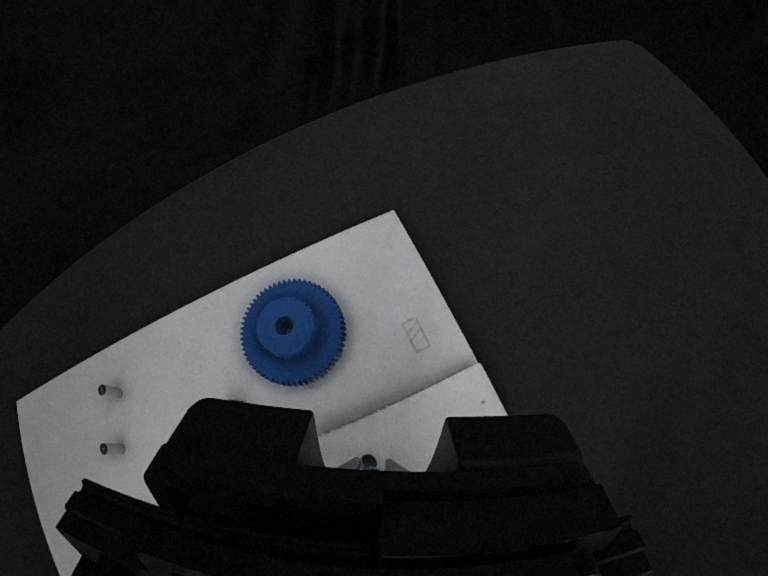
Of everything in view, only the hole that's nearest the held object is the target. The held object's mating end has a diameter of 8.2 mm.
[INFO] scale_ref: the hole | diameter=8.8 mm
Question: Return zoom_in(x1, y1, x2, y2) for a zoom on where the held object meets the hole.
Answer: zoom_in(320, 430, 420, 530)
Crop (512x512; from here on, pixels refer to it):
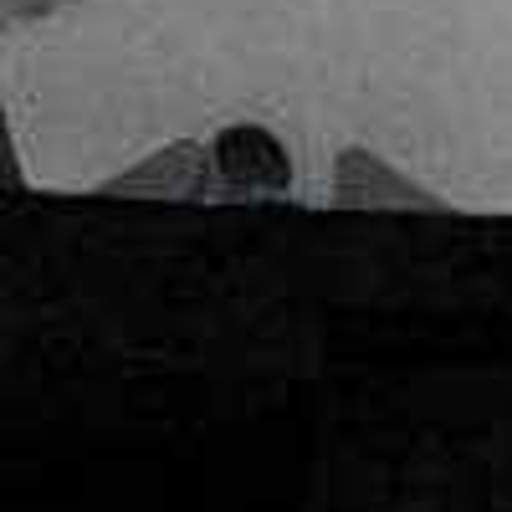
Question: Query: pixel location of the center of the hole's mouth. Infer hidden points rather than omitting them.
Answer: (244,169)
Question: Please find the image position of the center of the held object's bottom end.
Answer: (256,218)
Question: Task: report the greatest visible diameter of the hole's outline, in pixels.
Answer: 91
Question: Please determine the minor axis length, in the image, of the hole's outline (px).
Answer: 86
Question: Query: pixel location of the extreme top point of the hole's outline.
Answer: (244,125)
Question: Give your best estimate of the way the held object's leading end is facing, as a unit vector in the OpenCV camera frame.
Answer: [-0.06, 0.36, 0.93]
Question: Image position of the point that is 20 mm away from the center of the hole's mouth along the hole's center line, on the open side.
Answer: (221,196)
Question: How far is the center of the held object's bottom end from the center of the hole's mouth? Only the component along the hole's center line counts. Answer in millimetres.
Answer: Can't tell exactly when looking along the axis: probably 0 to 6 mm. A look from the side would settle it.
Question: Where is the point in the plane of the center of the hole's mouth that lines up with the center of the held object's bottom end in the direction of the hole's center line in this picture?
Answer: (257,217)
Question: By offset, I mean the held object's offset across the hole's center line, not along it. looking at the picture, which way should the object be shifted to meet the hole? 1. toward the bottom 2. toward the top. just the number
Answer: 2
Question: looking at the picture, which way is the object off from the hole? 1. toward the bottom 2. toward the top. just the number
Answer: 1
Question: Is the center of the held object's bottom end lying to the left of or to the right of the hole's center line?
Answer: Right
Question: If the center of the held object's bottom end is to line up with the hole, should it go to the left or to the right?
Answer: Left
